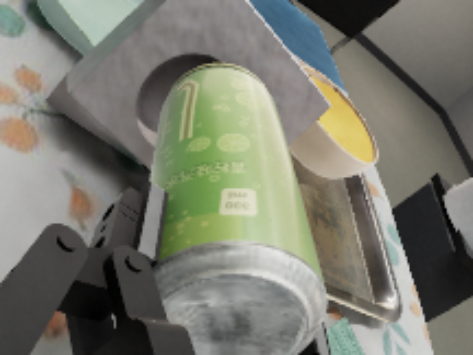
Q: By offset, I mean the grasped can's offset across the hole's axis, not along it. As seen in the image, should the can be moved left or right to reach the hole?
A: Left
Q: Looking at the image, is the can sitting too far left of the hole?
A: No
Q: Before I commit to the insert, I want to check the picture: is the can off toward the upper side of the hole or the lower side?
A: It's off toward the upper side in the picture.
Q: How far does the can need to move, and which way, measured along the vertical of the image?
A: 3.7 mm toward the bottom
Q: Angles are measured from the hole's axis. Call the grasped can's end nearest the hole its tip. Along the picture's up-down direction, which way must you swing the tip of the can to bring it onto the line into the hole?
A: Downward
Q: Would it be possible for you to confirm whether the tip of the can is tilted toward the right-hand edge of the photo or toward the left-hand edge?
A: It is tilted toward the right-hand edge.
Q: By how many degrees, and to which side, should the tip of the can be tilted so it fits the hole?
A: 14° to the left
